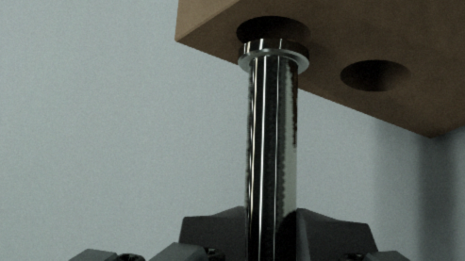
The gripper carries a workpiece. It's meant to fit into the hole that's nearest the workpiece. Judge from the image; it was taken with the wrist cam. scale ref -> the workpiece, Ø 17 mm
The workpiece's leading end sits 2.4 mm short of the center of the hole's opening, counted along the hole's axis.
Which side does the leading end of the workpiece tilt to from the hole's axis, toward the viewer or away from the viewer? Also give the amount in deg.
4 deg toward

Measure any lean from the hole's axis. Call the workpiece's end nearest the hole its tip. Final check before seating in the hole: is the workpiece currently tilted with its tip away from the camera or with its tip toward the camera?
It is tilted with its tip 4° toward the camera.

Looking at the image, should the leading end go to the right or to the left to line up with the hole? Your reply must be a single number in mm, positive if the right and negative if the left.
-0.1

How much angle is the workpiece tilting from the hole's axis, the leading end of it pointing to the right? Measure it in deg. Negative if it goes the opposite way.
-1

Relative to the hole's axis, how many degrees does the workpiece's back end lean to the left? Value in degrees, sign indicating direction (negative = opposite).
-1

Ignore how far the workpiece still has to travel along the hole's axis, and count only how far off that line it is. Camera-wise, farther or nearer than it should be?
Farther

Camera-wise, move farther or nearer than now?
Nearer

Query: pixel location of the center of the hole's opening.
(274, 34)

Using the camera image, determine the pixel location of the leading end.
(273, 51)

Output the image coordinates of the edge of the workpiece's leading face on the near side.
(274, 36)

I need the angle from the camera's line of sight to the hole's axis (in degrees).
61

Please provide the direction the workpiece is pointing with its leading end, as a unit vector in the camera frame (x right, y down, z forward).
[0.03, -0.88, 0.46]

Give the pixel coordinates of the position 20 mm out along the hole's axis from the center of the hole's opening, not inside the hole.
(270, 111)

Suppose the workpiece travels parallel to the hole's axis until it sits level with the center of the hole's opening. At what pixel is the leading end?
(274, 42)

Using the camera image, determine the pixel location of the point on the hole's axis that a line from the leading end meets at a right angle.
(273, 43)
